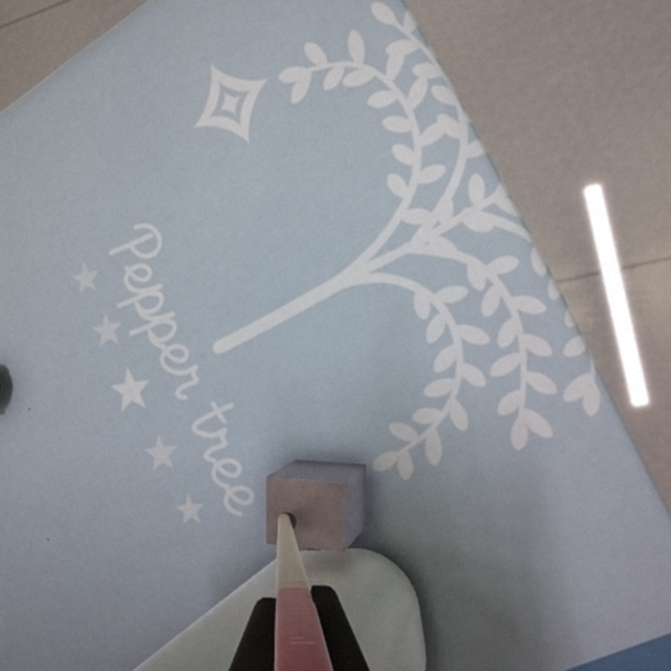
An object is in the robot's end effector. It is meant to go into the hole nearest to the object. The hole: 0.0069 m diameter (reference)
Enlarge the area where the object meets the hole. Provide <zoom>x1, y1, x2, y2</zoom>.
<zoom>250, 470, 360, 580</zoom>
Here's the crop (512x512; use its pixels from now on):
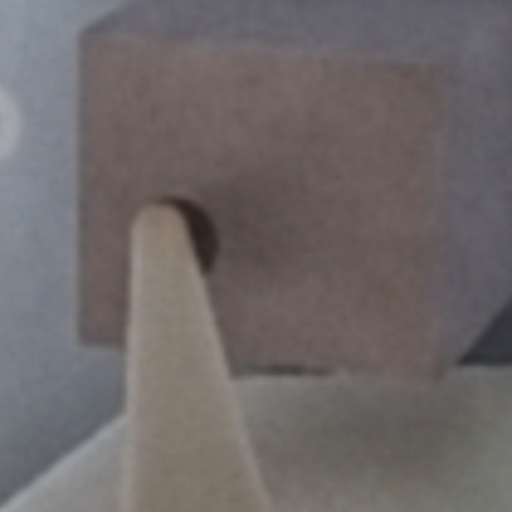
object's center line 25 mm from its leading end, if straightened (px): (33, 330)
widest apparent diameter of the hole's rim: 88 px
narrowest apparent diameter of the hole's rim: 79 px
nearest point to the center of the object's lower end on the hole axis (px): (160, 254)
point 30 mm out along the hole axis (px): (26, 361)
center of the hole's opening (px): (177, 240)
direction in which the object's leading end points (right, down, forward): [-0.08, 0.17, 0.98]
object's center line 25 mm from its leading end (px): (163, 261)
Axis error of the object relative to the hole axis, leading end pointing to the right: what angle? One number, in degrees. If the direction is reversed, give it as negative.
-21
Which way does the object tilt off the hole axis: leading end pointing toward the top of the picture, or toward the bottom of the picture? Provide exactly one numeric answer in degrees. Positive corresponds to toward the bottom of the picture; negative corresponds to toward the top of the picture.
12
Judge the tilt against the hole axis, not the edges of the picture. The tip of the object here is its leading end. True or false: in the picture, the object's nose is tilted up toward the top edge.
False
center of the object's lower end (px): (159, 230)
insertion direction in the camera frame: [0.29, -0.03, 0.96]
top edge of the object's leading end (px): (159, 202)
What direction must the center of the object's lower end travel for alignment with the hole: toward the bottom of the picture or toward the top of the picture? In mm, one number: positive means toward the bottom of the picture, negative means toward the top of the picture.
1.9
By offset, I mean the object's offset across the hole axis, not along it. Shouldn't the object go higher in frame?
No
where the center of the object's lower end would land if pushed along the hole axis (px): (177, 217)
